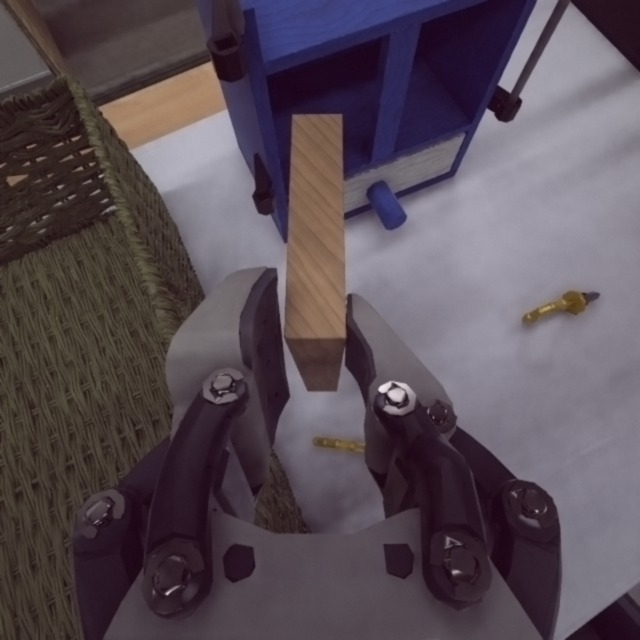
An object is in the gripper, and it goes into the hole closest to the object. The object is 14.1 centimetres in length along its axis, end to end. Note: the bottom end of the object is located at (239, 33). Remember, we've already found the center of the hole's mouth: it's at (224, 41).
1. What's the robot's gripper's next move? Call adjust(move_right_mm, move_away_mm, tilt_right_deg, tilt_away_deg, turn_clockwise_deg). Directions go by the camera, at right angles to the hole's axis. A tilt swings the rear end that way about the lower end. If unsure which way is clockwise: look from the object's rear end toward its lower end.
adjust(-6.5, 0.3, 3, 7, 0)
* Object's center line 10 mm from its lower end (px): (232, 7)
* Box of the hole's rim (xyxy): [212, 32, 236, 50]
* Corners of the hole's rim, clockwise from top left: (212, 38), (230, 32), (236, 45), (218, 50)
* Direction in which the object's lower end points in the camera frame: [0.03, 0.20, 0.98]
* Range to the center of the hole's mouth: 19.0 cm
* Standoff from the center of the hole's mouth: 2.4 mm
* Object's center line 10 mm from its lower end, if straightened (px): (233, 4)
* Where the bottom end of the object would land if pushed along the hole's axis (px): (241, 39)
